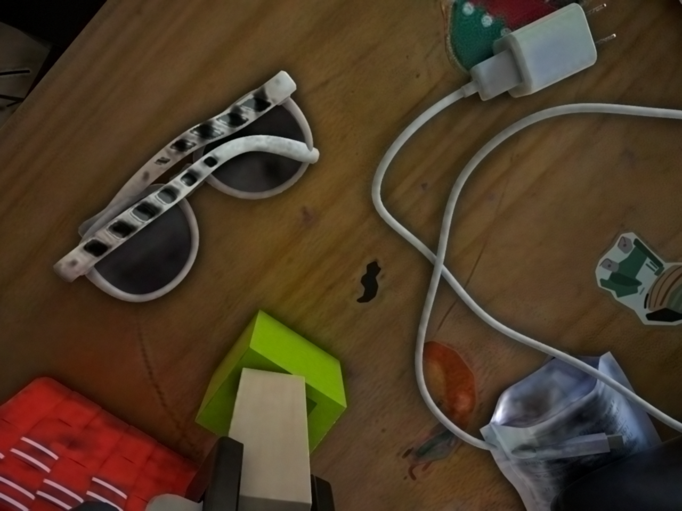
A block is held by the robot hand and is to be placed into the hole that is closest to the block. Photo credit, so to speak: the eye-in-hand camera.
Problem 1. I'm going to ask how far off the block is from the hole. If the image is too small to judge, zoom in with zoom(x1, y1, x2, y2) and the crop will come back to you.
zoom(200, 231, 480, 511)
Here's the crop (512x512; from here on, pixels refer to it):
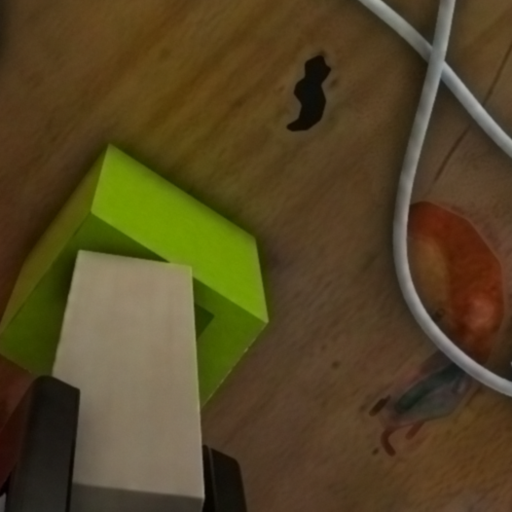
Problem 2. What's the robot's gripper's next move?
Turn the block 24 degrees clockwise, as seen from its rear end. Shift the block 4.2 mm right and 6.0 mm away from the camera. Then guide it straight in.
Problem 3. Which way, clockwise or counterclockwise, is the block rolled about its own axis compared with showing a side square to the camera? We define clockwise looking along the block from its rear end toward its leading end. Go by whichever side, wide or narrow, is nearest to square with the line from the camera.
clockwise
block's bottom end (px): (130, 285)
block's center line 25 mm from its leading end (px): (125, 345)
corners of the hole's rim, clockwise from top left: (116, 253), (215, 315), (176, 367), (76, 307)
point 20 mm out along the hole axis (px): (141, 360)
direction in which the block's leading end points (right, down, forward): [-0.09, -0.21, 0.97]
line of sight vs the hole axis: 28 degrees
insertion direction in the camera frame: [-0.07, -0.22, 0.97]
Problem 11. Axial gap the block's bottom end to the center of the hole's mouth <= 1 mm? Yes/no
yes
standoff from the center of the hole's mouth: 0.5 mm
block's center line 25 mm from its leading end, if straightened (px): (121, 346)
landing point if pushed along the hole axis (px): (130, 284)
